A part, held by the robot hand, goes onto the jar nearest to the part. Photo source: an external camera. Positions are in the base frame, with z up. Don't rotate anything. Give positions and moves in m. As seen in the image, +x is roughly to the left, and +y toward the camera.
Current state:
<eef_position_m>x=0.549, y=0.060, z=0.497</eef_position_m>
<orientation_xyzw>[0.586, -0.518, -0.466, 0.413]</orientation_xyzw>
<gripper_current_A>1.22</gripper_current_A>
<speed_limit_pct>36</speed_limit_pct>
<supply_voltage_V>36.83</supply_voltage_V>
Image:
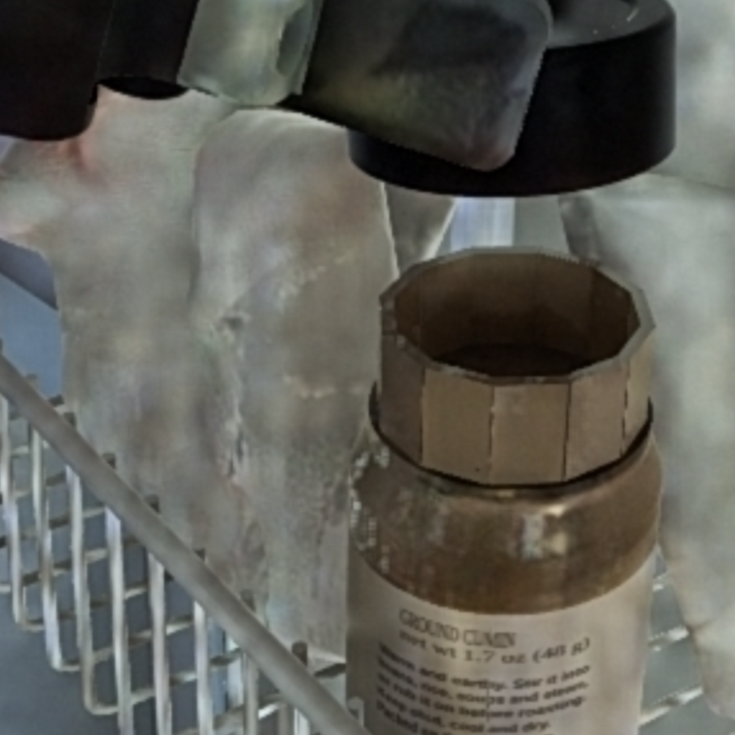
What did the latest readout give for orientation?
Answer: [0.586, -0.518, -0.466, 0.413]
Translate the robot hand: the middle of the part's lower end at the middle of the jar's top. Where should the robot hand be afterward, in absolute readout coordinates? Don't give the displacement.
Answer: x=0.547, y=0.059, z=0.471
